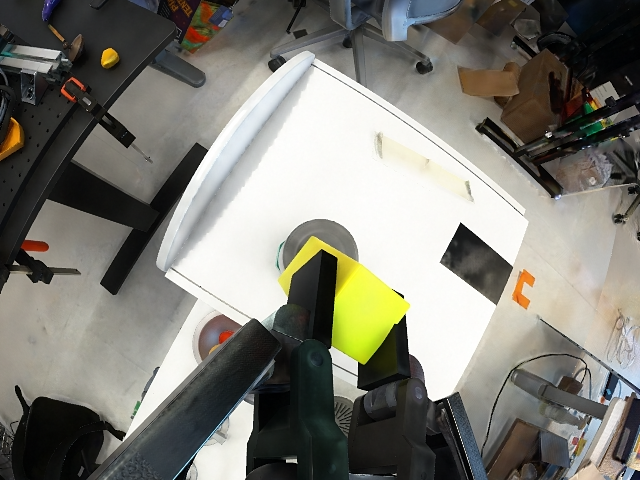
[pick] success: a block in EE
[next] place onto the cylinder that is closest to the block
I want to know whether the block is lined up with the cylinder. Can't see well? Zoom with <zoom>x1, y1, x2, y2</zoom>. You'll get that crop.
<zoom>220, 160, 430, 370</zoom>
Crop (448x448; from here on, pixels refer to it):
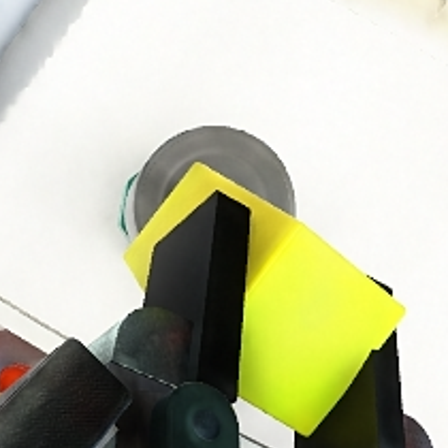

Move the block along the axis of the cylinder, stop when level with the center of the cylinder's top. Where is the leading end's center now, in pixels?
(197, 241)

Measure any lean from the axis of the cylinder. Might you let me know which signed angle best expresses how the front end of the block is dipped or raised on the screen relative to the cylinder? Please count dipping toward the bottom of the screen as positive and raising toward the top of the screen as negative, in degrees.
-15°

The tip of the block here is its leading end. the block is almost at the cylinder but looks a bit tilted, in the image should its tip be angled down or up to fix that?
its tip should be angled down.

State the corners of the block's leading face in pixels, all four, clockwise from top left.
(195, 159), (280, 227), (209, 318), (120, 256)

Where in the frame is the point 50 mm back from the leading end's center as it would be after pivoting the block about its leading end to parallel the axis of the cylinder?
(245, 246)

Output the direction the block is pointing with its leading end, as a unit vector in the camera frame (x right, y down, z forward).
[-0.30, -0.18, 0.94]

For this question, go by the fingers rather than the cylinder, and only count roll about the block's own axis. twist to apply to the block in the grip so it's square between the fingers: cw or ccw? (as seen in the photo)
ccw

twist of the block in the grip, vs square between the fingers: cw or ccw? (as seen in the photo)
cw

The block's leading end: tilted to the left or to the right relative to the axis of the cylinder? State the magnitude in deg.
Left, 8°

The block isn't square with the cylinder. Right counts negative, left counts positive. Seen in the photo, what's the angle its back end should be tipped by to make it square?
8°

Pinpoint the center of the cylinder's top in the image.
(213, 210)

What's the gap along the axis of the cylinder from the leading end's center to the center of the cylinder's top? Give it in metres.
Hard to tell from nearly end-on: roughly 0.0000 to 0.0180 m. A side view would settle it.

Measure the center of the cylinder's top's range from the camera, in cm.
18.0 cm

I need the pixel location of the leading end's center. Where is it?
(202, 242)

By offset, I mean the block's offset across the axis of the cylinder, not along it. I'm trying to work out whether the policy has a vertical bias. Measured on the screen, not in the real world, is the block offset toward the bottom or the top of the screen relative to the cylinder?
Bottom

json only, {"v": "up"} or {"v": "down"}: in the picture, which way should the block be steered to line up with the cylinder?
{"v": "up"}

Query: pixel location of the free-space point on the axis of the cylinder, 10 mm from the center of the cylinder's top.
(220, 209)

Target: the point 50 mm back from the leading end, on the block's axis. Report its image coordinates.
(282, 316)
